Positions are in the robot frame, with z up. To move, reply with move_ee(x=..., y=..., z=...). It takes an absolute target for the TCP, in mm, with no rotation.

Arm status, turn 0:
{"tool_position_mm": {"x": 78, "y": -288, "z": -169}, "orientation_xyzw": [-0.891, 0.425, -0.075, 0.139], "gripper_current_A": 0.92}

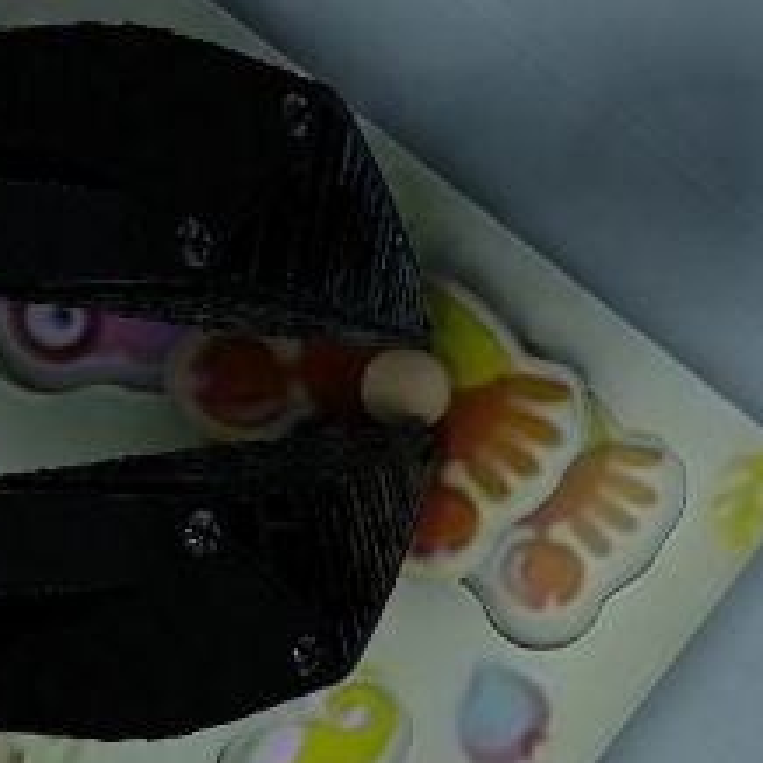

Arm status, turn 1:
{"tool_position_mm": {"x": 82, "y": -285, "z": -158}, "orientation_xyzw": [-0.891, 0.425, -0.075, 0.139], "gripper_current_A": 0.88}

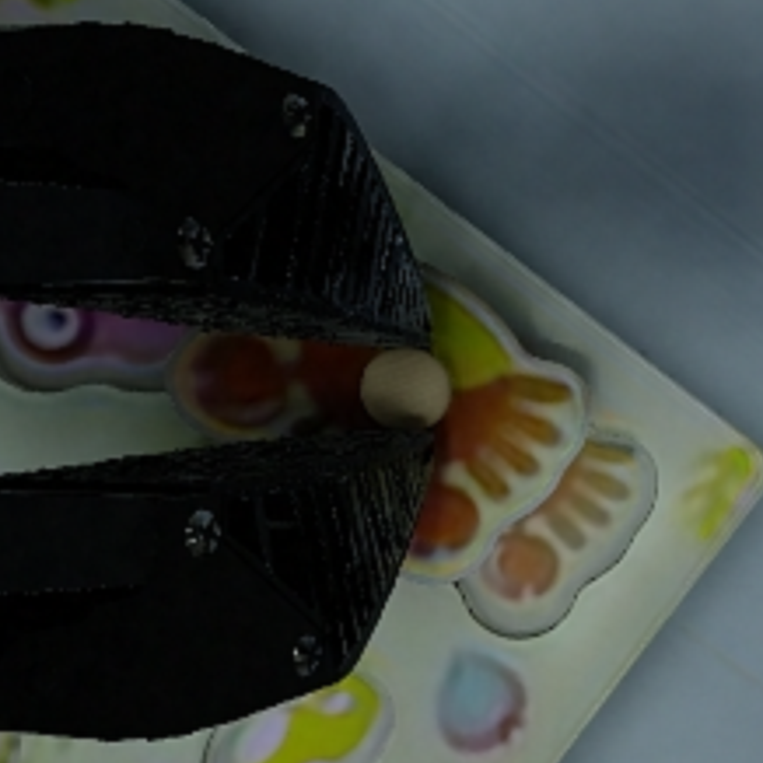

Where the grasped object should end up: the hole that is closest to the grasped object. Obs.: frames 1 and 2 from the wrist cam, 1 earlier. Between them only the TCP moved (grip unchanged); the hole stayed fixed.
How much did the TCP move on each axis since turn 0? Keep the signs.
{"x": 4, "y": 3, "z": 11}
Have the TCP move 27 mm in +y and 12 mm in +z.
move_ee(x=82, y=-258, z=-146)
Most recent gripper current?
0.88 A
